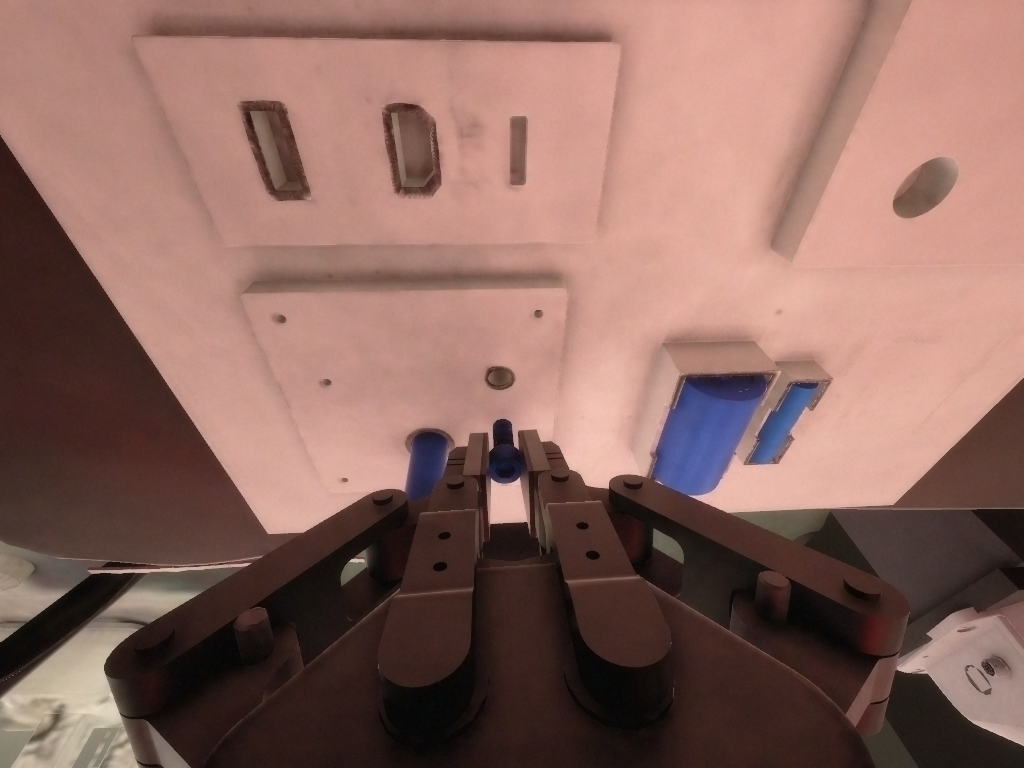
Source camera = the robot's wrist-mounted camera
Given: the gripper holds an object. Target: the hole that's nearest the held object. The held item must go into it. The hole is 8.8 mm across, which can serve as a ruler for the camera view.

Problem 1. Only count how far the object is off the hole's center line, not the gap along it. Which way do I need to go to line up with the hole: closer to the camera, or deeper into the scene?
Closer to the camera.
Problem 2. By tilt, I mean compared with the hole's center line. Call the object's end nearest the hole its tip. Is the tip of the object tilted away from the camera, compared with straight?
Yes
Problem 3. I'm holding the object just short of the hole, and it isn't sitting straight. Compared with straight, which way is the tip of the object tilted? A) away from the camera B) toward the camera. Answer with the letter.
A
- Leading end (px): [502, 426]
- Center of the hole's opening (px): [499, 378]
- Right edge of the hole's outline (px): [510, 377]
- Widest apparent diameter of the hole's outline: 22 px
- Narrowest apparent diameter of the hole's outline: 17 px
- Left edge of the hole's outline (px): [488, 378]
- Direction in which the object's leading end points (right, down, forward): [-0.06, -0.50, 0.87]
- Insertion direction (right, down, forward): [-0.06, -0.64, 0.77]
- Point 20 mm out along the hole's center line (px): [501, 412]
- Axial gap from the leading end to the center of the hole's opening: 6.9 mm
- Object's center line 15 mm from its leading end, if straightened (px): [503, 453]
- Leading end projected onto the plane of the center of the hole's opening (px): [501, 414]
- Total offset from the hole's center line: 20.3 mm
